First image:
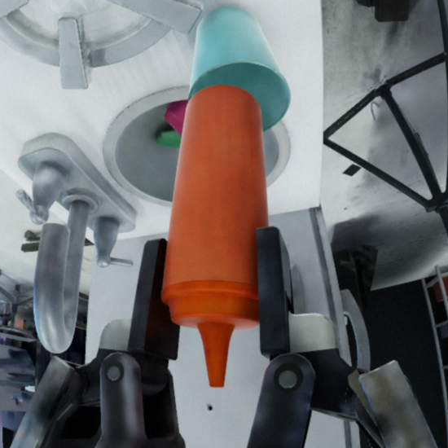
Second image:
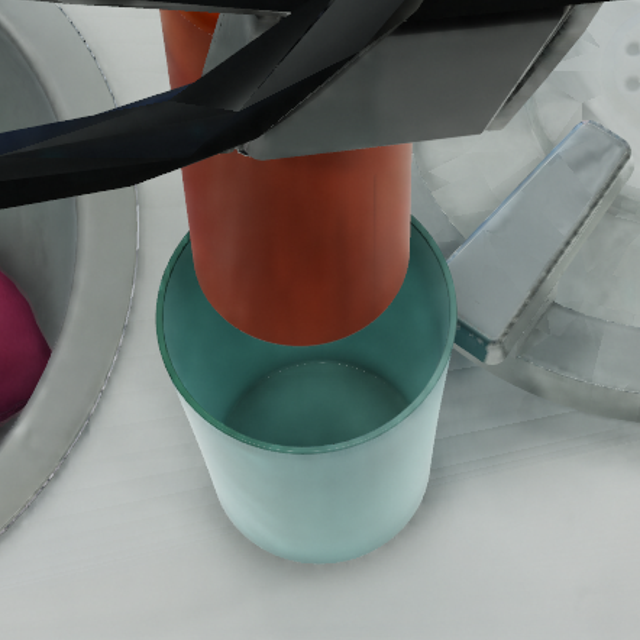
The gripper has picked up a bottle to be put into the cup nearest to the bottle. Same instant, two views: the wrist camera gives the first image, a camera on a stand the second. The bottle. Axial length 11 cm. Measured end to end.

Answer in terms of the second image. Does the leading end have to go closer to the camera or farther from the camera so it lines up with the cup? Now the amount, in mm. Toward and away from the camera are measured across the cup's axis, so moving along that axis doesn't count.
7.9 mm closer
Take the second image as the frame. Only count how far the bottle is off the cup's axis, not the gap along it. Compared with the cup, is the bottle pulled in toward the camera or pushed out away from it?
Pushed out
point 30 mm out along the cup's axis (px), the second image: x=298, y=229
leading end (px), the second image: x=301, y=254
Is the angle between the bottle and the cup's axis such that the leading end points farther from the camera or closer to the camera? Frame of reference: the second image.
closer
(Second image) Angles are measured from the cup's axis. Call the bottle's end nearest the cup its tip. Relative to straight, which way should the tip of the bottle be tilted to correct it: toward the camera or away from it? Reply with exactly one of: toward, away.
away
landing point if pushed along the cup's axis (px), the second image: x=302, y=265
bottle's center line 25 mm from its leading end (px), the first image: x=221, y=154
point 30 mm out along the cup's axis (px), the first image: x=247, y=152
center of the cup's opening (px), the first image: x=239, y=103
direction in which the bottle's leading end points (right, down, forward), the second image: [0.03, 0.51, 0.86]
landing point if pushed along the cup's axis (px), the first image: x=222, y=106
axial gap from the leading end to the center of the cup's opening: 4.0 mm
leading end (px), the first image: x=223, y=112
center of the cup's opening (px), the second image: x=306, y=311
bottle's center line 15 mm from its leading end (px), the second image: x=298, y=205
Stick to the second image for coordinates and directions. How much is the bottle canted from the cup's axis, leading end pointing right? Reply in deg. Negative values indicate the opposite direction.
-1
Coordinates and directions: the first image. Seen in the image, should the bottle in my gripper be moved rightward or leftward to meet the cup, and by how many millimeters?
Rightward, 7.9 mm
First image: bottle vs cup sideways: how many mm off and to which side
7.9 mm, left
